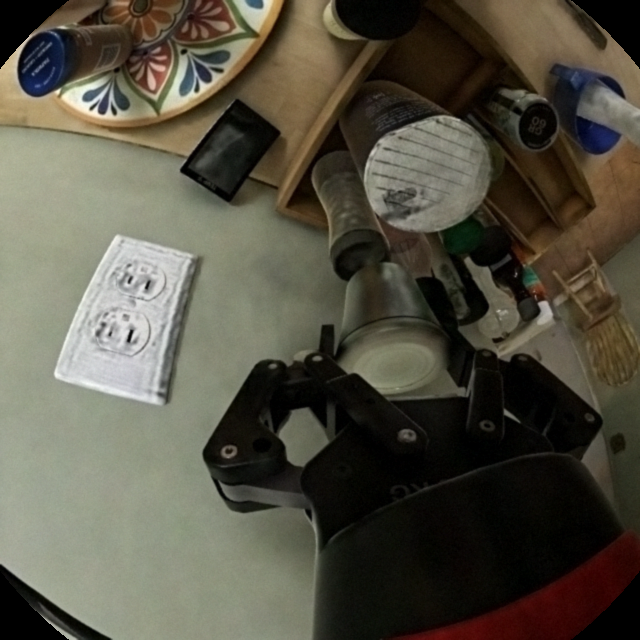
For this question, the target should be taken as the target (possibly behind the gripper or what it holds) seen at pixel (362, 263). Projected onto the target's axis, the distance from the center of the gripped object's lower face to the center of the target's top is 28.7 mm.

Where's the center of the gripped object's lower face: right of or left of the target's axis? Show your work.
Leading end at x=381, y=291, target at x=362, y=263
Gap along the axis ≈ 28.7 mm
Pushed straight on, it lands at x=374, y=261
Its miss has a component of 11.8 px right
Scale that way ≈ 1.35 px/mm
Offset = 11.8 / 1.35 = 8.7 mm
Answer: right
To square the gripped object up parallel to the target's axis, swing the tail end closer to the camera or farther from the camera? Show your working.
Leading end at x=381, y=291
50 mm back along its center line: x=392, y=351
If it were straight, that would be at x=396, y=358
The difference has a component of 6.1 px closer to the camera
At about 0.74 px/mm, that's 6.1 / 0.74 = 8.2 mm
Its tail end leans asin(8.2 / 50) = 9° that way, so its leading end points farther from the camera
Answer: farther
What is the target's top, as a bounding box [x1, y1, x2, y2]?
[333, 241, 390, 283]
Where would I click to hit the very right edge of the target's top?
x=391, y=257
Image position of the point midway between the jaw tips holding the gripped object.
x=386, y=335
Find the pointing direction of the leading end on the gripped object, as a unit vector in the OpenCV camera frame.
[0.03, -0.74, 0.68]
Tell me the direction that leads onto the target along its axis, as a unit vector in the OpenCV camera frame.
[-0.06, -0.83, 0.56]
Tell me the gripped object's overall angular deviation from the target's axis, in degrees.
10
